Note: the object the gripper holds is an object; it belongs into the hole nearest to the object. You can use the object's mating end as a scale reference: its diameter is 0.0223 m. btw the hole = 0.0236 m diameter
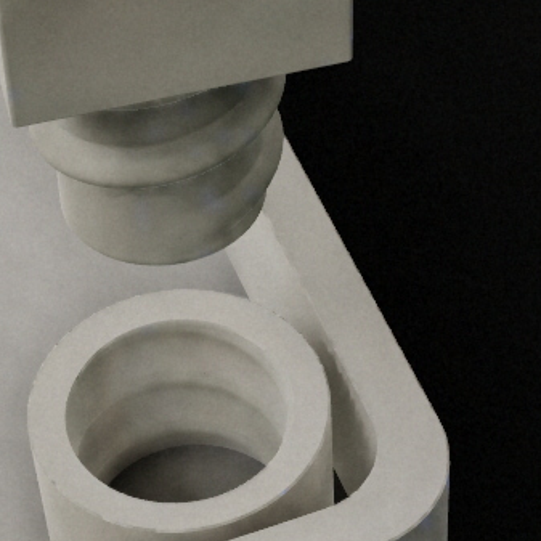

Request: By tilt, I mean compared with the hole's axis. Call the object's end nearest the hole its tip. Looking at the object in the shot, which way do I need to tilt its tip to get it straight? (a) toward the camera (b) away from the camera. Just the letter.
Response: b

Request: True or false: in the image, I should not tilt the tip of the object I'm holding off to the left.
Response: True

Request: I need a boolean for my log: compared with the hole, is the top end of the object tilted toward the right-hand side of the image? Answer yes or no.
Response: yes

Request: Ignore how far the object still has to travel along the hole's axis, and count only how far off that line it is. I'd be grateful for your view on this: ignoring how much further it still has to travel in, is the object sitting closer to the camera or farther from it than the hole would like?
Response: farther

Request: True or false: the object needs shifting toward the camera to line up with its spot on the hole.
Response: True

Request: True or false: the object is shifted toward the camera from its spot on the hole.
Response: False

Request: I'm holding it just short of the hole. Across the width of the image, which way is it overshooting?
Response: To the right.
